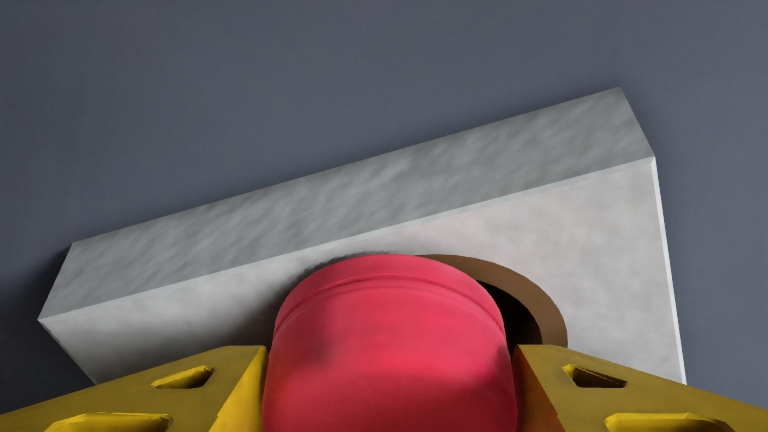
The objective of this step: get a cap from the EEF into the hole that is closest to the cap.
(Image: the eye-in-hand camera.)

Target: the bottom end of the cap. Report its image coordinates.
[389, 337]
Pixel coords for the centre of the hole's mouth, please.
[428, 356]
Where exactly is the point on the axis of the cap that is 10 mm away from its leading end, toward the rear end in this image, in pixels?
[389, 396]
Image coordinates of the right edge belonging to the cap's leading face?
[504, 333]
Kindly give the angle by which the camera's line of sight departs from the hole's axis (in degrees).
50
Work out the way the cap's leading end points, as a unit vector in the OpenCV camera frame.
[0.01, -0.63, 0.78]
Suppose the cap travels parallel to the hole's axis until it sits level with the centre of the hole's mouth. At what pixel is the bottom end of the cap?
[389, 329]
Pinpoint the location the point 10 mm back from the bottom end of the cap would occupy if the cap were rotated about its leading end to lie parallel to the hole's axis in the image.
[390, 396]
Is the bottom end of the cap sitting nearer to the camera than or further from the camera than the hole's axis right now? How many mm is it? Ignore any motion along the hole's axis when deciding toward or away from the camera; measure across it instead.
6 mm nearer
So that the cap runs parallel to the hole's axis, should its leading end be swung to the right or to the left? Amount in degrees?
1° left
